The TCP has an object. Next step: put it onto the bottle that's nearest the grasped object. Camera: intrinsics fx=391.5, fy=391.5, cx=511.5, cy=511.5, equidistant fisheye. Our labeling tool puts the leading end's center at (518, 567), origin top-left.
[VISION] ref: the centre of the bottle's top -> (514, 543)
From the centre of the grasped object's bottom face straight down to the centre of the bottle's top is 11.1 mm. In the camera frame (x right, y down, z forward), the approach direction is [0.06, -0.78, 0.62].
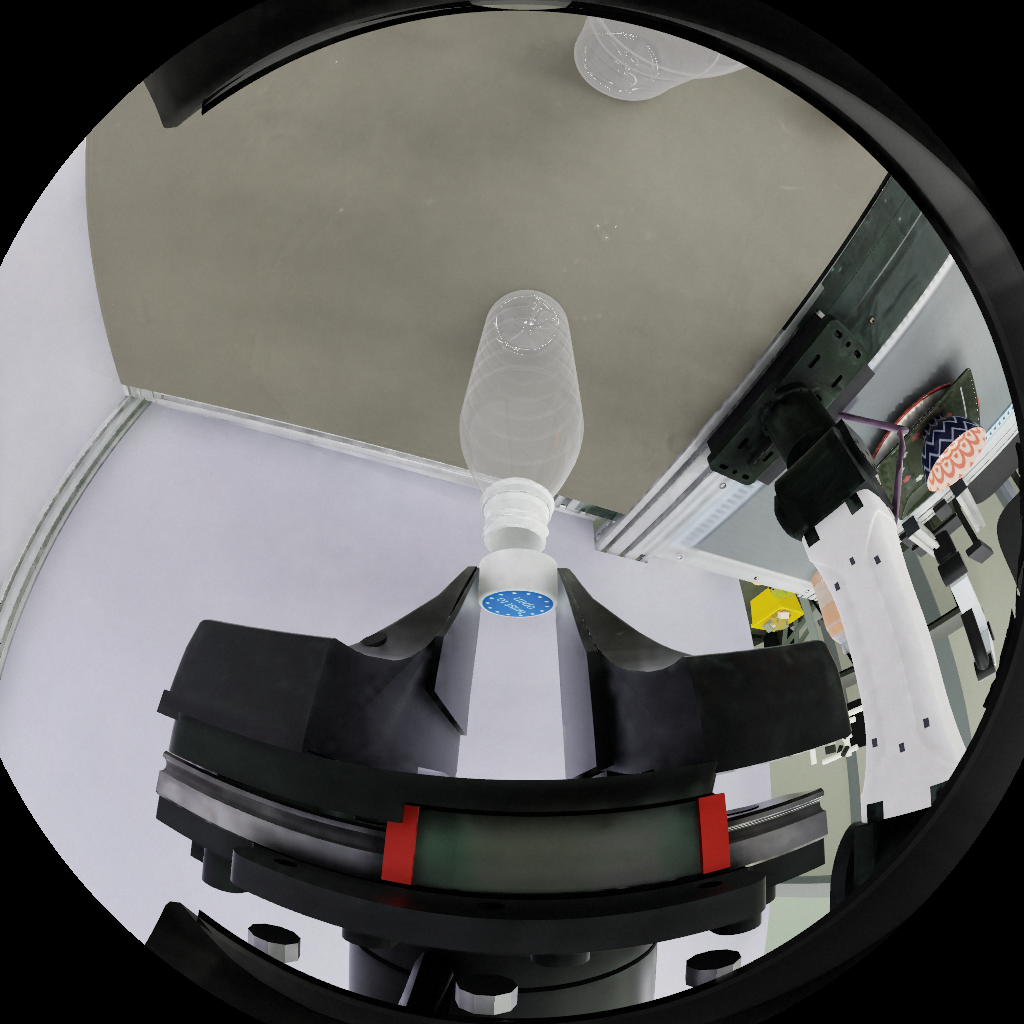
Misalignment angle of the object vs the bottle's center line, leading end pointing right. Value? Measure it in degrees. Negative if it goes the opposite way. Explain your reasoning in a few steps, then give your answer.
Leading end at (518, 567)
10 mm back along its center line: (517, 591)
If it were straight, that would be at (517, 590)
The difference has a component of 0.9 px right
At about 2.68 px/mm, that's 0.9 / 2.68 = 0.3 mm
Its tail end leans asin(0.3 / 10) = 2° that way, so its leading end points left
Answer: -2
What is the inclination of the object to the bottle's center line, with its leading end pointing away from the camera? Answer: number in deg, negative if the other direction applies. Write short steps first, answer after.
Leading end at (518, 567)
10 mm back along its center line: (517, 591)
If it were straight, that would be at (517, 590)
The difference has a component of 0.7 px away from the camera
At about 1.21 px/mm, that's 0.7 / 1.21 = 0.6 mm
Its tail end leans asin(0.6 / 10) = 3° that way, so its leading end points toward the camera
Answer: -3
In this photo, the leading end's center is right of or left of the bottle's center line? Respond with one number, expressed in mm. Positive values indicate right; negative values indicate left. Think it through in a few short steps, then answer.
Leading end at (518, 567), bottle at (514, 543)
Gap along the axis ≈ 11.1 mm
Pushed straight on, it lands at (519, 544)
Its miss has a component of 4.9 px right
Scale that way ≈ 2.48 px/mm
Offset = 4.9 / 2.48 = 2.0 mm
Answer: 2.0
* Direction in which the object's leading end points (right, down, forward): [0.03, -0.81, 0.58]
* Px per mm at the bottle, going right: 2.5
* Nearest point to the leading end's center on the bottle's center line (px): (513, 567)
